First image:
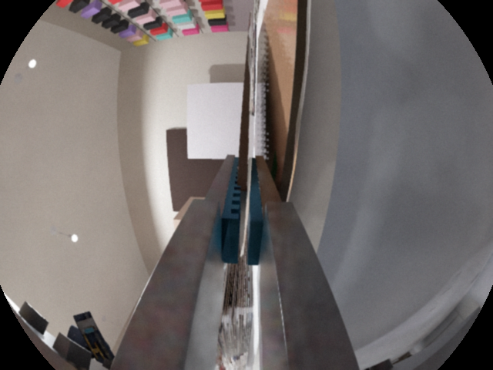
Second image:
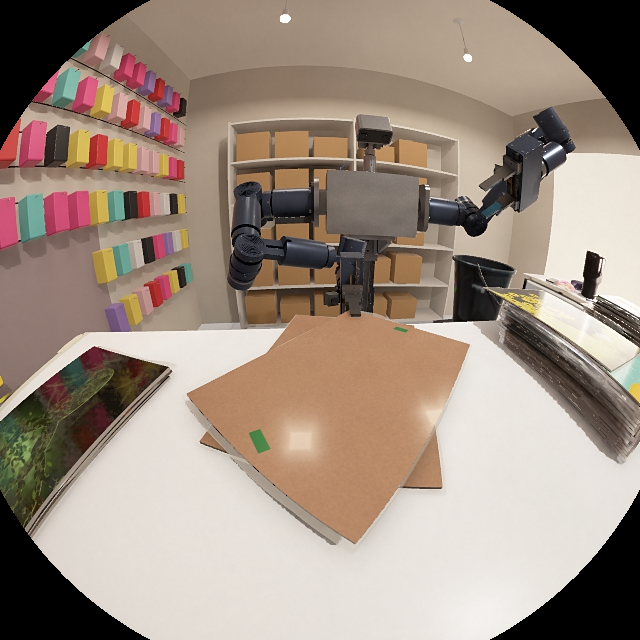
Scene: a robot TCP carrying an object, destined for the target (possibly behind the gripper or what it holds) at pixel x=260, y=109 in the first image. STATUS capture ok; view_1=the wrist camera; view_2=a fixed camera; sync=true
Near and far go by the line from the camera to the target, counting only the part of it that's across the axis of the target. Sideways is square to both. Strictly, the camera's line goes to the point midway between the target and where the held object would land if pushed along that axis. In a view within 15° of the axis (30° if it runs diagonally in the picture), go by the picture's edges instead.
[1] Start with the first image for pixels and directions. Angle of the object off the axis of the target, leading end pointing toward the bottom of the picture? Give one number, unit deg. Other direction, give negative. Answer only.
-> 1

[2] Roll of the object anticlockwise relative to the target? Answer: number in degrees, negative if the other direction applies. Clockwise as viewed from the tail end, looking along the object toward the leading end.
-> -27

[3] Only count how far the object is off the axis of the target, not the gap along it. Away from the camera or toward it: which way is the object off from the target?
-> away

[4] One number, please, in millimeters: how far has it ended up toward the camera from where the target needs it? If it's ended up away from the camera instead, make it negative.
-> -22.5 mm

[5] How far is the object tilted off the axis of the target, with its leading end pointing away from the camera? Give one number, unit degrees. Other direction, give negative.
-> 1

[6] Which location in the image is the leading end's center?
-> (248, 120)

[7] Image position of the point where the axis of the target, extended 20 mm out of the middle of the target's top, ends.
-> (241, 109)

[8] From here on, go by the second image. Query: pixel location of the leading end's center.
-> (355, 371)

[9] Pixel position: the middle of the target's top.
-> (341, 368)

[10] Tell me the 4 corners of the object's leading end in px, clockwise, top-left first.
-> (183, 396), (353, 309), (472, 343), (352, 551)

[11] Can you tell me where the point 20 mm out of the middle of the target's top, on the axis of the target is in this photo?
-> (342, 354)

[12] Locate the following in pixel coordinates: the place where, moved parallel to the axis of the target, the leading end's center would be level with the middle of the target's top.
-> (354, 380)

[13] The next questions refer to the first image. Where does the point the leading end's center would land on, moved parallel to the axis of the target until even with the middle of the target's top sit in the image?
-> (258, 120)
